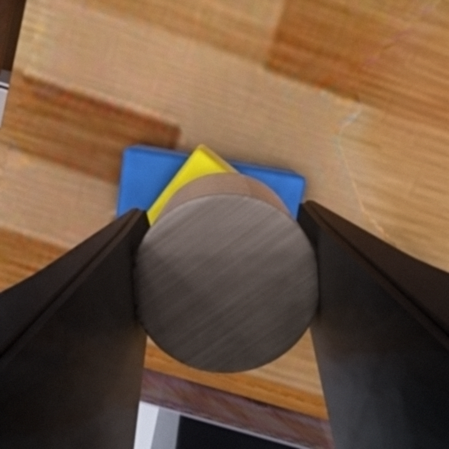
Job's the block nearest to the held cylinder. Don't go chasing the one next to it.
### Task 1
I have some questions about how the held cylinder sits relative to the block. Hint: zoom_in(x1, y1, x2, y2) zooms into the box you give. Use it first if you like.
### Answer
zoom_in(130, 70, 410, 350)
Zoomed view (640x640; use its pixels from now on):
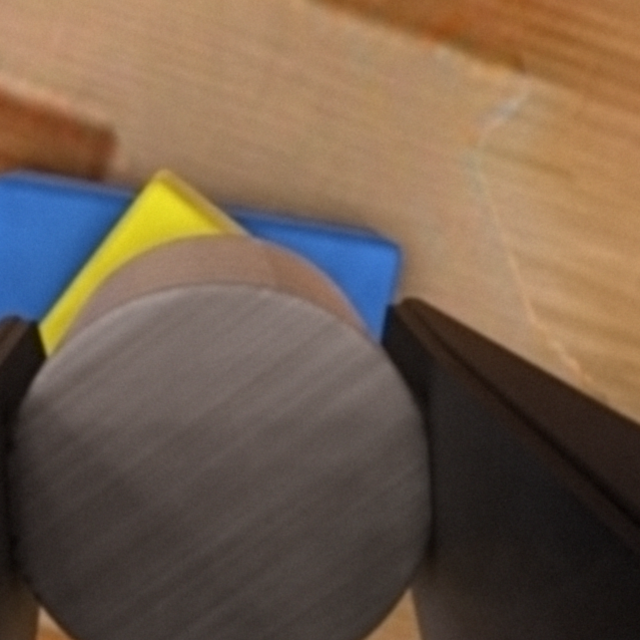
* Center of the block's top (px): (183, 355)
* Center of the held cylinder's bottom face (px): (216, 391)
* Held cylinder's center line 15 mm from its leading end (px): (217, 438)
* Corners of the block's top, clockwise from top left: (154, 175), (362, 340), (210, 523), (4, 371)
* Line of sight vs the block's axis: 13°
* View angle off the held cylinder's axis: 15°
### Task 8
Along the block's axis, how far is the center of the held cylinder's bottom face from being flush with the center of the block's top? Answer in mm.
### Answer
Hard to tell from nearly end-on: about 24 to 38 mm. A side view would settle it.
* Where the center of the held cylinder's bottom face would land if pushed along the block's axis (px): (212, 328)
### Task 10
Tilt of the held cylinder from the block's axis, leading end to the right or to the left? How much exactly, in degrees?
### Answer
0°
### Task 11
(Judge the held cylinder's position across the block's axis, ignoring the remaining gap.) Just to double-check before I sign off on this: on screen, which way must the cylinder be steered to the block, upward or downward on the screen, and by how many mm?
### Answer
Downward, 3.5 mm
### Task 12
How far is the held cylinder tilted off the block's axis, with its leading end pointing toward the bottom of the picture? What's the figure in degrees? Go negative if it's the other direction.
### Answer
-1
